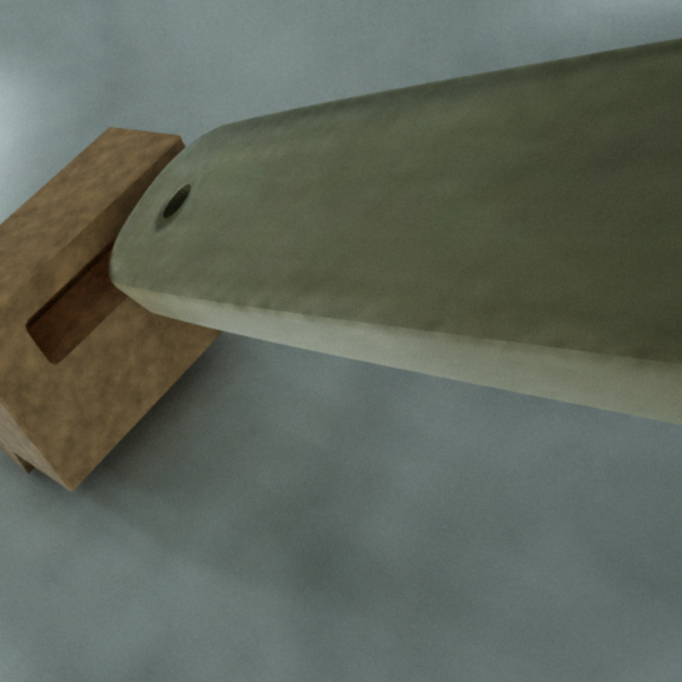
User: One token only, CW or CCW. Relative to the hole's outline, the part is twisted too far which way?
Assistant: CCW
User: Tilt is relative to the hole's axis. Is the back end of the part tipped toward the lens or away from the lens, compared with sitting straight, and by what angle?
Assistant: Toward the lens, 19.8°
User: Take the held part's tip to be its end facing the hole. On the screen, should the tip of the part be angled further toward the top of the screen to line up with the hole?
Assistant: Yes
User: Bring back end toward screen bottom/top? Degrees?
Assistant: Toward screen bottom, 3.1°
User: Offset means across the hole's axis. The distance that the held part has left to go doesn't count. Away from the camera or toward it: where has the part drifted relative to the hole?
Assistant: Away from it
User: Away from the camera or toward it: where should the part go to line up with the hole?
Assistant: Toward it
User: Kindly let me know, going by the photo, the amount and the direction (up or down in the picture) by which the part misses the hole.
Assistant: Up, 12.6 mm
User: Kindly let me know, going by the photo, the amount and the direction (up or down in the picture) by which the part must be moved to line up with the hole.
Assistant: Down, 12.6 mm
